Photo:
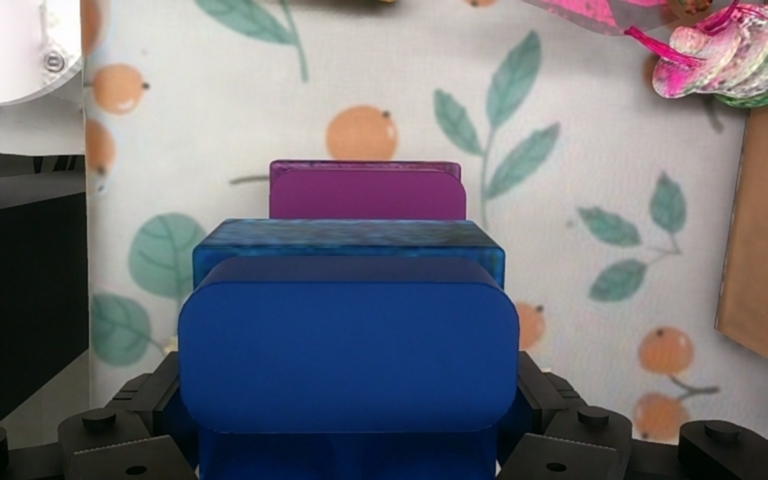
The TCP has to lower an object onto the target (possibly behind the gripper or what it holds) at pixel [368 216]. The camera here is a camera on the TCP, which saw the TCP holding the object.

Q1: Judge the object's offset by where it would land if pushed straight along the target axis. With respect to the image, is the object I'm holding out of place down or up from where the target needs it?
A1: down
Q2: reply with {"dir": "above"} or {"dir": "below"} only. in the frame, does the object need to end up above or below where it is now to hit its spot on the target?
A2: {"dir": "above"}
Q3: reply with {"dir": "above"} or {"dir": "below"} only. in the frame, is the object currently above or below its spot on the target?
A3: {"dir": "below"}
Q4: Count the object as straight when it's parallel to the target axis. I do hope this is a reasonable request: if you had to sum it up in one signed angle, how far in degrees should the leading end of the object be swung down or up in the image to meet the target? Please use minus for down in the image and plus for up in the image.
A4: -3°
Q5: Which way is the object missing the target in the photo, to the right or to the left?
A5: It's missing it to the left.
